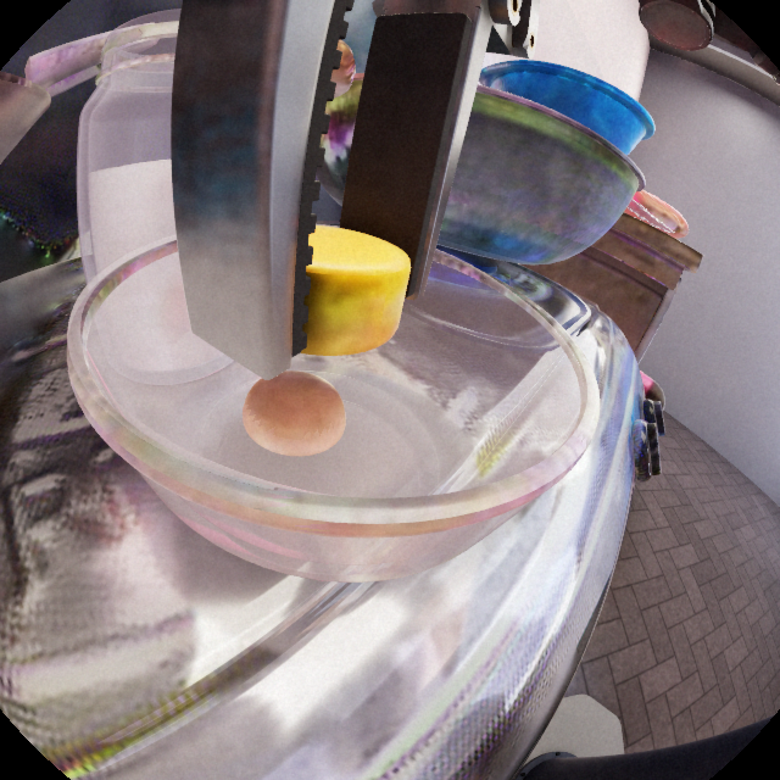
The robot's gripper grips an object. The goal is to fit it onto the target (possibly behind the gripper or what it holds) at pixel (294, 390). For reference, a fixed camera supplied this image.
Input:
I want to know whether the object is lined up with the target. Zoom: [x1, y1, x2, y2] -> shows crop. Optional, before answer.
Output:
[160, 200, 420, 460]
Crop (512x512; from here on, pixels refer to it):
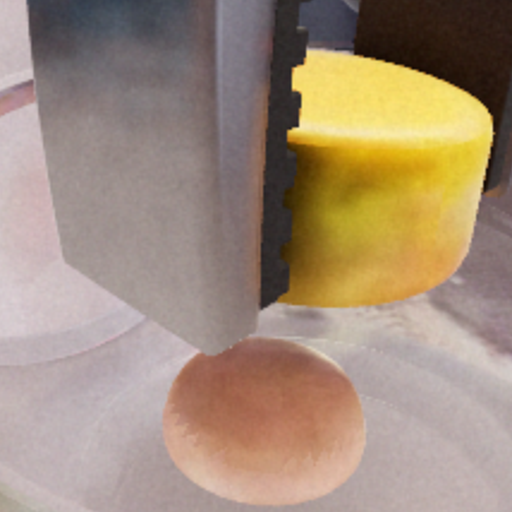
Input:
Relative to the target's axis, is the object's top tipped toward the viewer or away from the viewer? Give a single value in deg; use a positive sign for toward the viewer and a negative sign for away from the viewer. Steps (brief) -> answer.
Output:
If it were straight, the object would be seen about 64° from end-on
It's seen about 64° from end-on
Its top leans 64 - 64 = 0°
So: 0
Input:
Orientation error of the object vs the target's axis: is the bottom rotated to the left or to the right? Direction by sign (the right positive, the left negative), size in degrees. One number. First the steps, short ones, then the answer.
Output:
Bottom at (312, 223)
10 mm back along its center line: (325, 128)
If it were straight, that would be at (325, 127)
The difference has a component of 0.8 px to the right
At about 10.7 px/mm, that's 0.8 / 10.7 = 0.1 mm
Its top leans asin(0.1 / 10) = 1° that way, so its bottom points to the left
So: -1
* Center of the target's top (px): (265, 375)
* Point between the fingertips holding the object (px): (320, 195)
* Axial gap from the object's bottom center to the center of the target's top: 19.2 mm
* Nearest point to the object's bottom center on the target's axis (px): (276, 222)
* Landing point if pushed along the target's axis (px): (296, 375)
